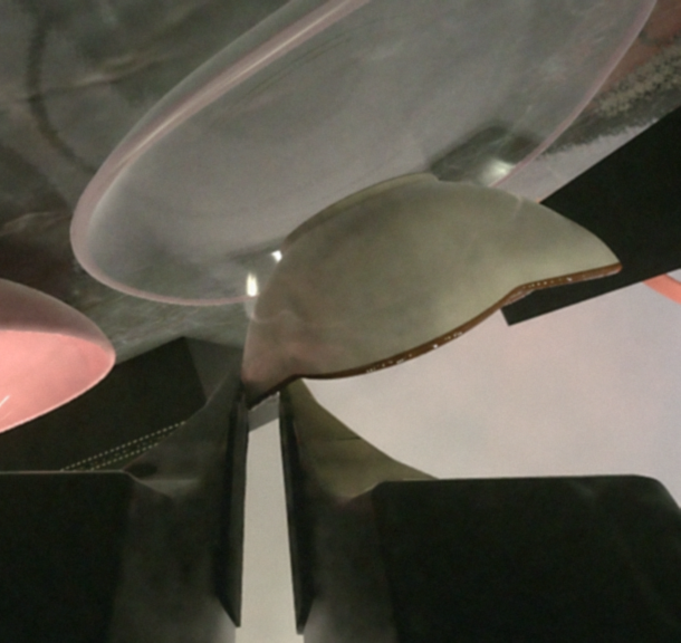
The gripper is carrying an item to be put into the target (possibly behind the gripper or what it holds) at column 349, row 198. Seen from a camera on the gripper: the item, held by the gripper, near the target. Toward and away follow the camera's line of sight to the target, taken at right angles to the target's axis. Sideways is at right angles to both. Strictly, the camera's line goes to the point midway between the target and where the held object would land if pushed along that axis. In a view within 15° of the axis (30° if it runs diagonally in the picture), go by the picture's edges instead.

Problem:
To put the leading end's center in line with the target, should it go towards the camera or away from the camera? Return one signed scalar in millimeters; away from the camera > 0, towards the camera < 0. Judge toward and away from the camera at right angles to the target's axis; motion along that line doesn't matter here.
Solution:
-8

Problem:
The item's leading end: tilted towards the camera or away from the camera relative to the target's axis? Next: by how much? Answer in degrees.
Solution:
Towards, 3.8°

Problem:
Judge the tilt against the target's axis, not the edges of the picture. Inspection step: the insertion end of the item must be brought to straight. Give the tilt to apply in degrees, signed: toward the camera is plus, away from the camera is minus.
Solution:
-3.8°
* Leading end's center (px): (354, 218)
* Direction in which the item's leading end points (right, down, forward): [-0.37, -0.92, 0.13]
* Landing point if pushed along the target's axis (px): (350, 208)
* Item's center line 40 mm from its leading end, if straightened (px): (409, 338)
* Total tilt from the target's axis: 3.8°
